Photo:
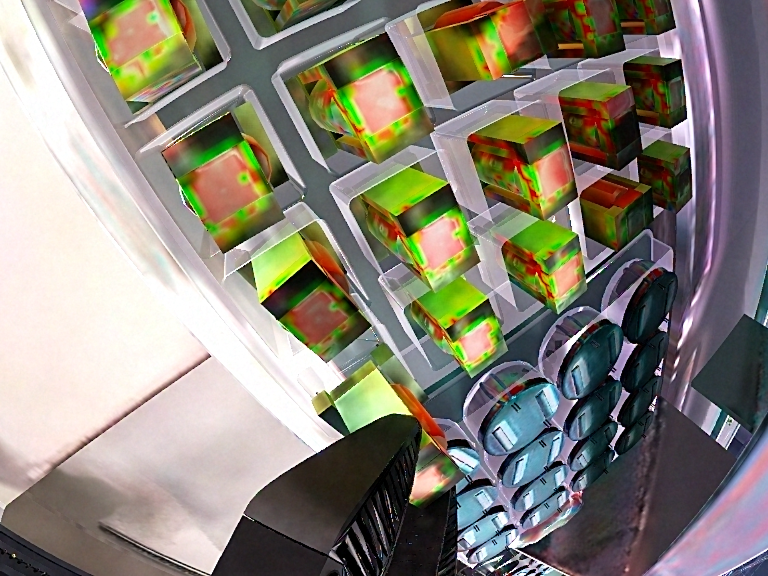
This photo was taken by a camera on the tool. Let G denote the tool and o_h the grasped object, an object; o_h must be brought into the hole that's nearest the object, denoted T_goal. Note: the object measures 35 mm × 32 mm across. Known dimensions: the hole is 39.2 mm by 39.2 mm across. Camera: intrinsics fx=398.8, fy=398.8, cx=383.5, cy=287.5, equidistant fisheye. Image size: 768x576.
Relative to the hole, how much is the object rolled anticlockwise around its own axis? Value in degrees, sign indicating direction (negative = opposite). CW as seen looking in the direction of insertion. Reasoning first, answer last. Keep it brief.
Across its leading end, its midline runs from [333, 408] to [392, 362]
Matched to the hole, that would run from [331, 406] to [394, 364]
So it's rolled about 6° anticlockwise
So: 6

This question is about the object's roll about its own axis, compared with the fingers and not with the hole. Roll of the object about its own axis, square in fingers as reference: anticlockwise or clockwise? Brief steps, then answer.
Across its leading end, its midline runs from [333, 408] to [392, 362]
Square in the fingers, that would run from [332, 407] to [394, 364]
So it's rolled about 5° anticlockwise
So: Anticlockwise

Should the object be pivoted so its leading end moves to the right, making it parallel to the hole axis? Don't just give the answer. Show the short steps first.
Leading end at [363, 385]
50 mm back along its center line: [423, 475]
If it were straight, that would be at [415, 479]
The difference has a component of 9.0 px to the right
At about 3.13 px/mm, that's 9.0 / 3.13 = 2.9 mm
Its back end leans asin(2.9 / 50) = 3° that way, so its leading end points to the left
So: Yes

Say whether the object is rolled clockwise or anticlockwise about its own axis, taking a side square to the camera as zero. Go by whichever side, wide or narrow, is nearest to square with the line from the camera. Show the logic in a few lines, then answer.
Across its leading end, its midline runs from [333, 408] to [392, 362]
Square to the camera, that would run from [331, 405] to [395, 365]
So it's rolled about 8° anticlockwise
So: Anticlockwise
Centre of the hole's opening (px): [360, 380]
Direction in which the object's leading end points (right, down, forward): [-0.42, -0.40, 0.82]
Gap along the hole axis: 3.4 mm
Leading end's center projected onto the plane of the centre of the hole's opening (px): [360, 380]
